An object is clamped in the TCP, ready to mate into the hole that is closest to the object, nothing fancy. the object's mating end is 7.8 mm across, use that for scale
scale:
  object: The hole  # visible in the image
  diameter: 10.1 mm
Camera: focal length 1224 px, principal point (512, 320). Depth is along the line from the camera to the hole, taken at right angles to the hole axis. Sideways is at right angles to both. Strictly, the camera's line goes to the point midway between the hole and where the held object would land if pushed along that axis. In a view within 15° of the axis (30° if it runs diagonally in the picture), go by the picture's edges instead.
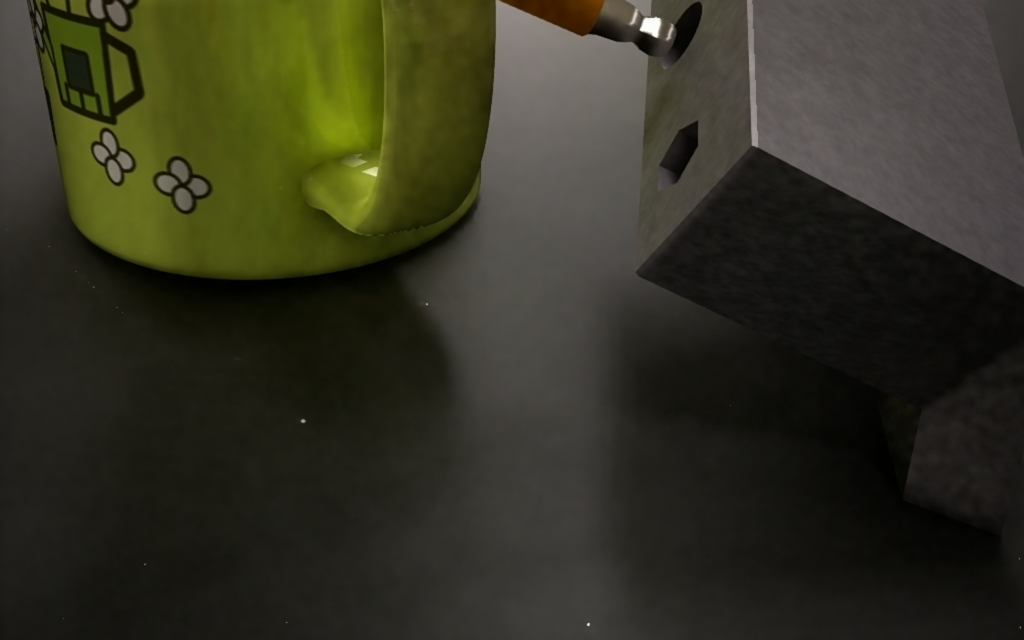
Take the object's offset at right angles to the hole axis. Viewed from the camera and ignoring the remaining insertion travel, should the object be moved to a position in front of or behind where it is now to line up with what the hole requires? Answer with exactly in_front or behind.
behind

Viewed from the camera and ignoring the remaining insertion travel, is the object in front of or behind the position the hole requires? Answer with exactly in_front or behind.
in_front

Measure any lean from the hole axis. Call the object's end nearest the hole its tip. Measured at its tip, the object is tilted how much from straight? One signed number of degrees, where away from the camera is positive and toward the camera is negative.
-4°

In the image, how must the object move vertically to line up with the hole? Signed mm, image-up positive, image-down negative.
+1.6 mm

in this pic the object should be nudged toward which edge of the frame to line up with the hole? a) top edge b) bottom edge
a

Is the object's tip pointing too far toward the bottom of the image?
No

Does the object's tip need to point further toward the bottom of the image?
Yes
